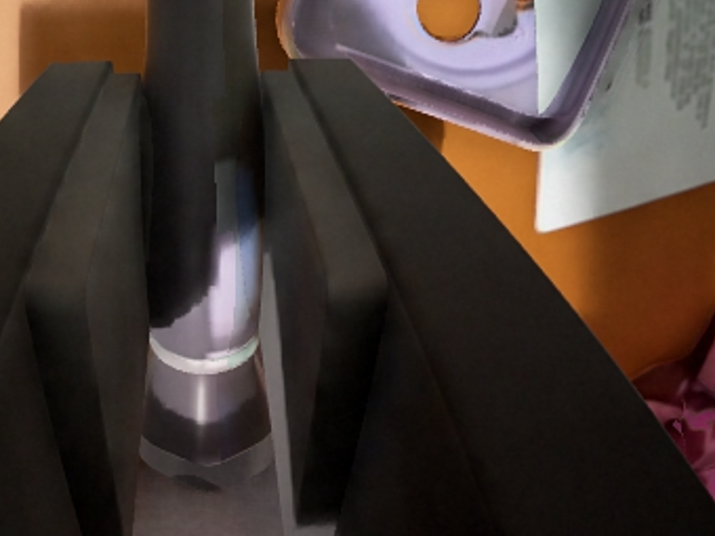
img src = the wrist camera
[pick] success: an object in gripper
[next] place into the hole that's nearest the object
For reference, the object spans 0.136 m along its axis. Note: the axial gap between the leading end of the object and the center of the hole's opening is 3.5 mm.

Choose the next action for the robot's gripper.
Tilt the object's tail end 8° to the right, pivoting on its leading end. Shift the object 0.5 mm further from the camera. Then guide it straight in.
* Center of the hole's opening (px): (205, 432)
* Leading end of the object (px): (205, 418)
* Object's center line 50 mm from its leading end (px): (200, 38)
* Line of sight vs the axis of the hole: 38°
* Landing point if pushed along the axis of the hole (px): (202, 434)
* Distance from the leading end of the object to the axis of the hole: 0.6 mm
